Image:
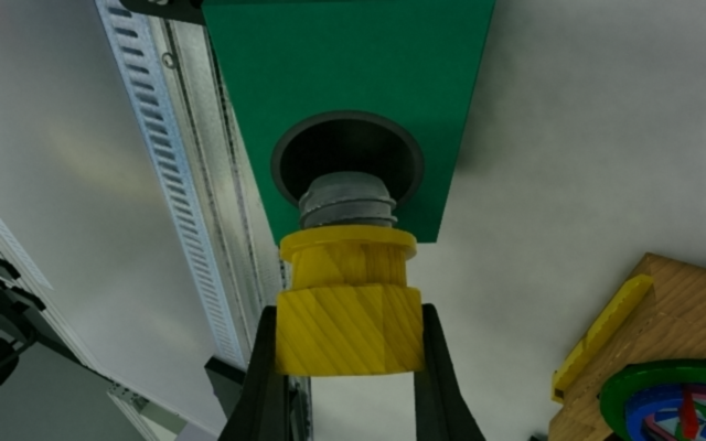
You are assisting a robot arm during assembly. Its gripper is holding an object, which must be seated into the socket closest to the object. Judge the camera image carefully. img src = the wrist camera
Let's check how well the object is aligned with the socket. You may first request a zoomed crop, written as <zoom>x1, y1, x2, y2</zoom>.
<zoom>120, 1, 560, 441</zoom>
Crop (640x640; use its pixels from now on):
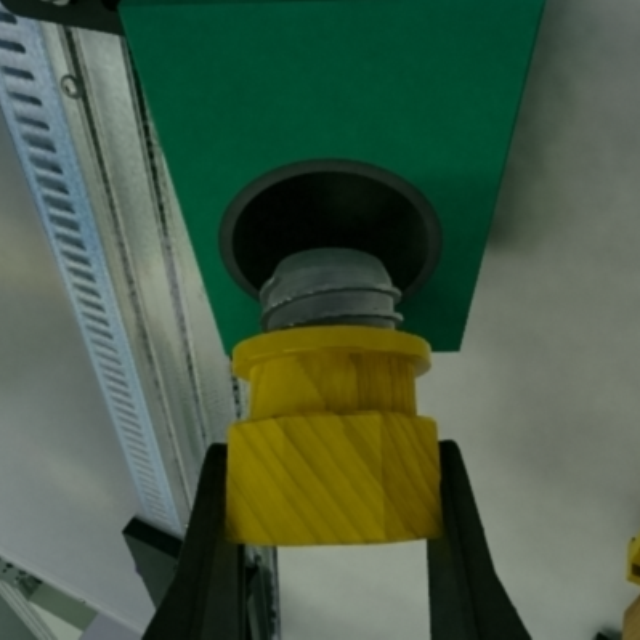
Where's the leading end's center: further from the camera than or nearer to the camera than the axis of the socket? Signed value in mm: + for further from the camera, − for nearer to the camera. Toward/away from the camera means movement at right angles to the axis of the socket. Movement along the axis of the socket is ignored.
0.0
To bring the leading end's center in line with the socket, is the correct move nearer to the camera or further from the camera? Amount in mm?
0.0 mm
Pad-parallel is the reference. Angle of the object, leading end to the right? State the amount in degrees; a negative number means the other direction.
0
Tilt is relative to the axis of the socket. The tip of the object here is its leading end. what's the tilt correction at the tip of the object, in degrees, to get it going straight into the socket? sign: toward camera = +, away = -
-22°
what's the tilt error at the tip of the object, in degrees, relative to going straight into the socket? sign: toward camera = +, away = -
+22°
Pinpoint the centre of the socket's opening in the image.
x=330, y=252
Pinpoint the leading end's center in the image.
x=330, y=269
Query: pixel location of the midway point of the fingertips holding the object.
x=334, y=466
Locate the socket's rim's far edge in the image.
x=330, y=314
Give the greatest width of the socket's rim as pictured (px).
197 px
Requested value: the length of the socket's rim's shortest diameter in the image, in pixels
142 px
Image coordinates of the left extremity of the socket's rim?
x=232, y=251
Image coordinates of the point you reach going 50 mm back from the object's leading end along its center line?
x=334, y=479
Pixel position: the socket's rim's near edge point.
x=331, y=171
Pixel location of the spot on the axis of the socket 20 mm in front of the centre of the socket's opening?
x=330, y=313
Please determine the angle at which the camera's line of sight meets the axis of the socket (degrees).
44 deg
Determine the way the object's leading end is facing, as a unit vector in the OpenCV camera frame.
[-0.02, -0.95, 0.30]
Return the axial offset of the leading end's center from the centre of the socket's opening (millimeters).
5.9 mm
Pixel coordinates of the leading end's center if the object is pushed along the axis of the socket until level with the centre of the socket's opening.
x=330, y=252
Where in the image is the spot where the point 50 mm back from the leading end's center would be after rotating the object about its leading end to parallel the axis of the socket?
x=328, y=457
